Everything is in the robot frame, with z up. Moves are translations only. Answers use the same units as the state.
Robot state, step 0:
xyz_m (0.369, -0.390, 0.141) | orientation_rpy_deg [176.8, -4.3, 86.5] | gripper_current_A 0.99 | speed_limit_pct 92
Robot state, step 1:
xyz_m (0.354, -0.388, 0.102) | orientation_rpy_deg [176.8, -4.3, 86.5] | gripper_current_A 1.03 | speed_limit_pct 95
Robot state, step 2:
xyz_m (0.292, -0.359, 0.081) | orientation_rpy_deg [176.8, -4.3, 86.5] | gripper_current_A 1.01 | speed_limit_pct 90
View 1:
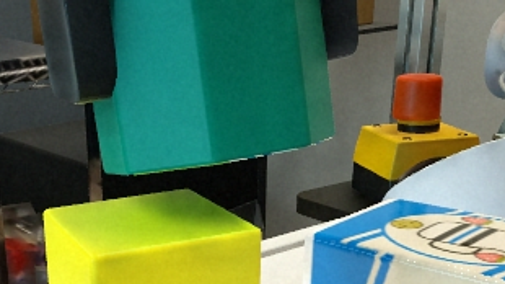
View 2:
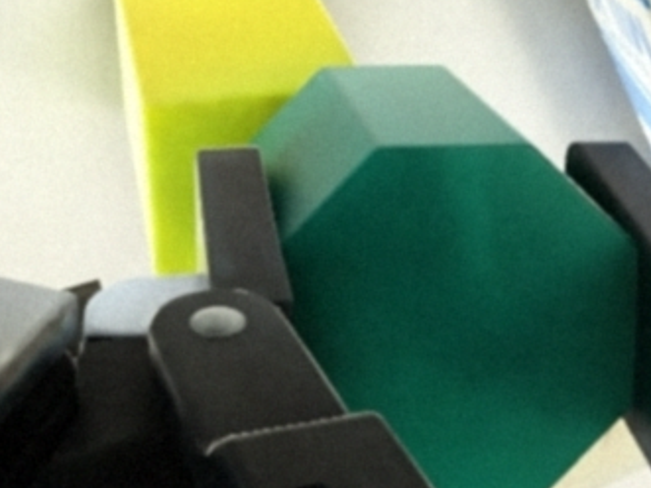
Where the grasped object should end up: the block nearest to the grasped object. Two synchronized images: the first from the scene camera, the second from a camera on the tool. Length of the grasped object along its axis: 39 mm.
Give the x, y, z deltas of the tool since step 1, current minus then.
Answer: (-0.062, 0.029, -0.021)
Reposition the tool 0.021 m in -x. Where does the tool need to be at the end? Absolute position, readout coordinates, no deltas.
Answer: (0.271, -0.359, 0.081)
